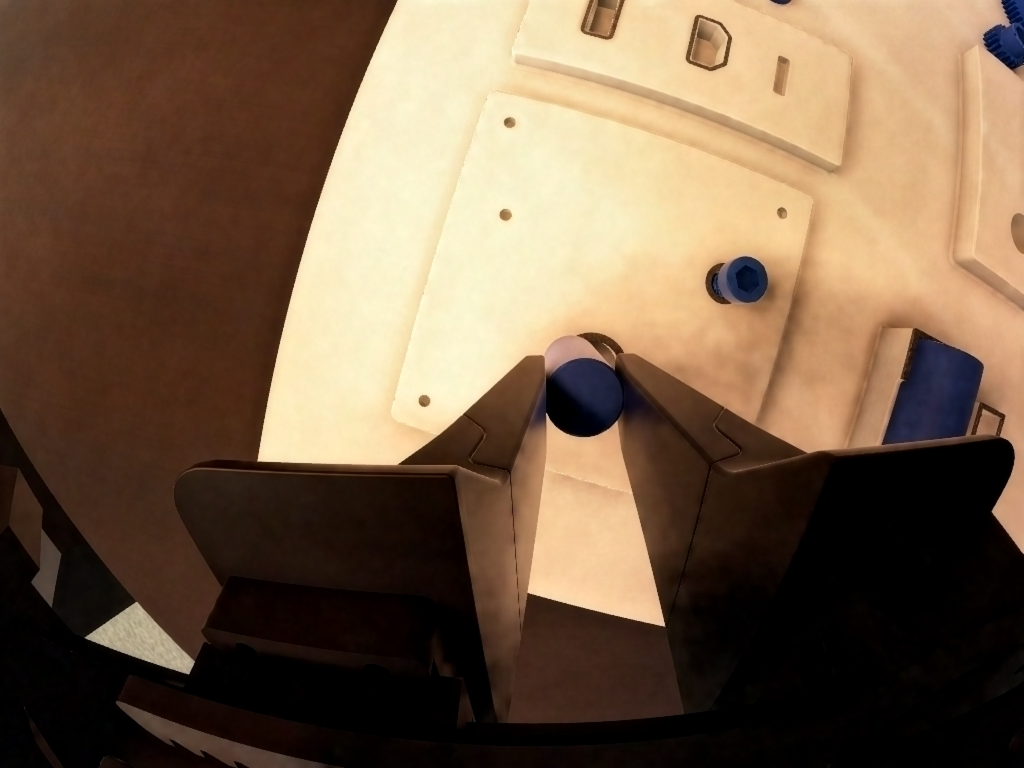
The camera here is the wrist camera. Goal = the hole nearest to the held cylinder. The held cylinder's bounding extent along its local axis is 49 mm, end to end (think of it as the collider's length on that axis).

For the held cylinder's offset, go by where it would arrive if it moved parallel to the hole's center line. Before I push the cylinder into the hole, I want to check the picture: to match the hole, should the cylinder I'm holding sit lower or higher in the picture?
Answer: lower
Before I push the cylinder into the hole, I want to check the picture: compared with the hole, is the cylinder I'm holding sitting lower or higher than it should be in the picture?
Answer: higher
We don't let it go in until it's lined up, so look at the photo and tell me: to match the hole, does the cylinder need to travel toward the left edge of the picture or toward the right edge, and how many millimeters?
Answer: Toward the right edge, 6.3 mm
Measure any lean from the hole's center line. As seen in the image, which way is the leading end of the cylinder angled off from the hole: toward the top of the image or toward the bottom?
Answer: top
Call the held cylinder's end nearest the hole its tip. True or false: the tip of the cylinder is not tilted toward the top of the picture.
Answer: False
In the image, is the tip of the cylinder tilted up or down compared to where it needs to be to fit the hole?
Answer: up
